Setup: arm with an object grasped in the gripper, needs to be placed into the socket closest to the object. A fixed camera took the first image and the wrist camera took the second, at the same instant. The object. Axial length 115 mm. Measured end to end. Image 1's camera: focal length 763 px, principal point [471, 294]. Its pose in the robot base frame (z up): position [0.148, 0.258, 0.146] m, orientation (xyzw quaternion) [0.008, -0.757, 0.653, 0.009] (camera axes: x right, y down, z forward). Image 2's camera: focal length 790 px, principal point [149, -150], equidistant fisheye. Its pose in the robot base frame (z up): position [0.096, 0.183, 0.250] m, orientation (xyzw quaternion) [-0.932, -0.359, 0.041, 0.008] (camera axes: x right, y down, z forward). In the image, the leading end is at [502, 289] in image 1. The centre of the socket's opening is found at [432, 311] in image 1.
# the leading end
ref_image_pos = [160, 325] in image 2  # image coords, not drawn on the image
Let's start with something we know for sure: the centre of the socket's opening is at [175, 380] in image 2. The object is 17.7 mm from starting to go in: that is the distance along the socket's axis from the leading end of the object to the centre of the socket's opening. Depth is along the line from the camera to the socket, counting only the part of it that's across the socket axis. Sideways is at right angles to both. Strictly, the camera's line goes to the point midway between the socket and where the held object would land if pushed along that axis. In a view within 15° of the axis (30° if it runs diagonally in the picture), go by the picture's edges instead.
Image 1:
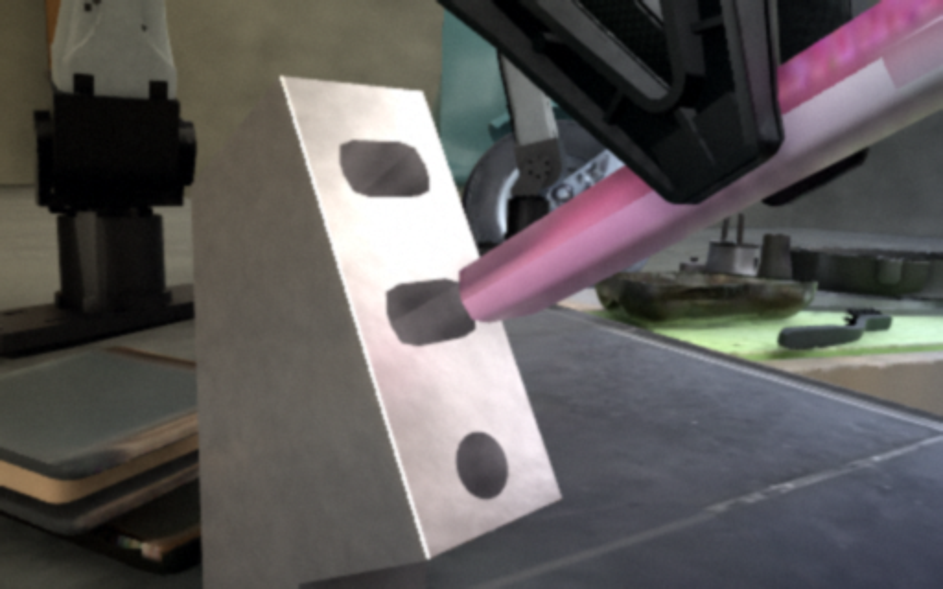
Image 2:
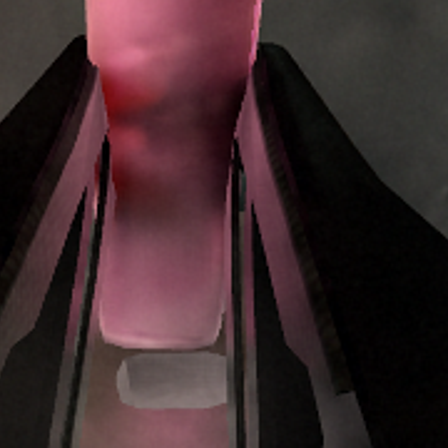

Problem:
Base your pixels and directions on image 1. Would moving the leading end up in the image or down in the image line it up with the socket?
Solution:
Up
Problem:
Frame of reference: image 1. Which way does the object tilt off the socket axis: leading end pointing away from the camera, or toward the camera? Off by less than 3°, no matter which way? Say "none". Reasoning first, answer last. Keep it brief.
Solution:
If it were straight, the object would be seen about 48° from end-on
It's seen about 44° from end-on
Its rear end leans 48 - 44 = 4° toward the camera, so its leading end points away from the camera
Final answer: Away
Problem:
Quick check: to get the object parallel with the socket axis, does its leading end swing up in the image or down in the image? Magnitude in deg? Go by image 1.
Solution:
0°
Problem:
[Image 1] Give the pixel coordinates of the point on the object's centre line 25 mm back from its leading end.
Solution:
[600, 236]
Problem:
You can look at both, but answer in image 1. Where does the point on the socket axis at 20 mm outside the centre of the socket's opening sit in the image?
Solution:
[499, 273]
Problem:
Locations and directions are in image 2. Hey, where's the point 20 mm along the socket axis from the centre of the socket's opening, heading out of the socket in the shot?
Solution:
[170, 330]
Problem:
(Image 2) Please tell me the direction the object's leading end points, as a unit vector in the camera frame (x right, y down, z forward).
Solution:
[-0.01, 0.91, 0.41]
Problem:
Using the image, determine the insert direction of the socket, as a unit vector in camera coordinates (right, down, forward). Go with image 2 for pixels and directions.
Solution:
[0.06, 0.90, 0.42]
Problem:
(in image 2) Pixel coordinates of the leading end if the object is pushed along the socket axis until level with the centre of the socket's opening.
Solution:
[164, 369]
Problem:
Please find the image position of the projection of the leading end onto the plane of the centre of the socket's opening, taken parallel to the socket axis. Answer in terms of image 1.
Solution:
[443, 321]
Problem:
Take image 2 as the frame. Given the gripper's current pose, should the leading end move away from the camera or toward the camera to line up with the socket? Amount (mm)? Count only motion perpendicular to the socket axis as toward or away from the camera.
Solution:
2.6 mm toward
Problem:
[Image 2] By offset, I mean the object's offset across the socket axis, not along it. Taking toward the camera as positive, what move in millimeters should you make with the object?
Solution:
2.6 mm
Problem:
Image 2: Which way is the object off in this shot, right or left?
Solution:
It's off to the left.
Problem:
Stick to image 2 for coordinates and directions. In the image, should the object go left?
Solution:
No
